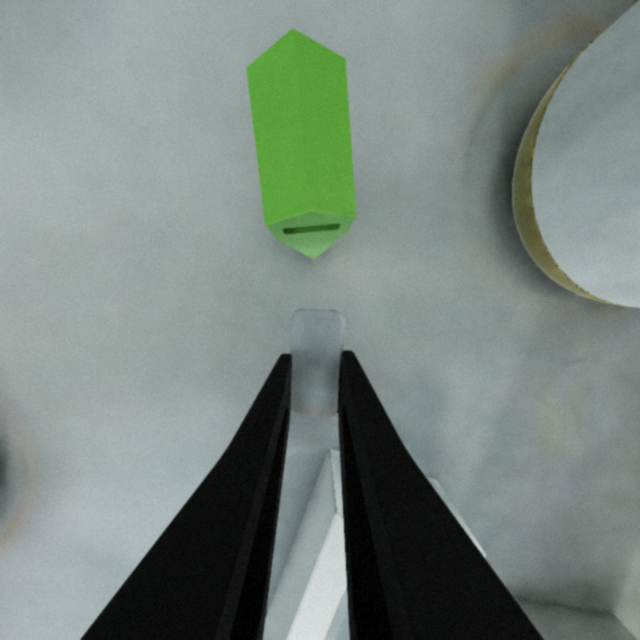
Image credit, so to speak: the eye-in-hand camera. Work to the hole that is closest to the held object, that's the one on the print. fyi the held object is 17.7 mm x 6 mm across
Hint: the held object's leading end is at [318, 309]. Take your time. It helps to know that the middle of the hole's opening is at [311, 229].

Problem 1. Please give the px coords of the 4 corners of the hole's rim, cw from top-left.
[281, 228], [340, 223], [338, 229], [284, 234]

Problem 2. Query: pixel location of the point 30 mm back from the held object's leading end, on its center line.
[315, 395]

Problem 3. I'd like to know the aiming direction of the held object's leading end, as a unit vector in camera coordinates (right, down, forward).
[0.04, -1.00, -0.07]

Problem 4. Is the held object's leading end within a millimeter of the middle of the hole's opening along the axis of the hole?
no

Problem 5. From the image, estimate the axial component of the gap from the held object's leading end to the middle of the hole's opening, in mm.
26 mm

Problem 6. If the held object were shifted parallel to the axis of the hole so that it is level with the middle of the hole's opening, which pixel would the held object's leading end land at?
[311, 229]

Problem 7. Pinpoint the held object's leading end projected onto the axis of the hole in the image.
[318, 309]

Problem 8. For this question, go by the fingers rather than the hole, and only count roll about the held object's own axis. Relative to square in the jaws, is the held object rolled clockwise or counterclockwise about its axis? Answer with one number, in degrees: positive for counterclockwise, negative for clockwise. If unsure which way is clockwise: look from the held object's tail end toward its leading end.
+18

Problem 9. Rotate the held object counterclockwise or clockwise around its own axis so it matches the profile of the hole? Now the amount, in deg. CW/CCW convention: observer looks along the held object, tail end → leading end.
clockwise, 17 degrees

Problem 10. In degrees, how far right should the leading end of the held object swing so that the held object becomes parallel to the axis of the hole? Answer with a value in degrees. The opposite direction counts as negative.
-8

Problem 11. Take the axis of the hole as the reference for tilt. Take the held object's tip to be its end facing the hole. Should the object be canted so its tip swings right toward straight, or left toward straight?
Left

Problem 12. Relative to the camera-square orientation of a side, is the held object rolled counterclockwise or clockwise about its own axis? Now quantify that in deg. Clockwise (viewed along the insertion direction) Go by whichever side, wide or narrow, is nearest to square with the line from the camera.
counterclockwise, 17 degrees

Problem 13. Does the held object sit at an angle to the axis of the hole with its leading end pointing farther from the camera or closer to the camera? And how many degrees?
farther, 3 degrees
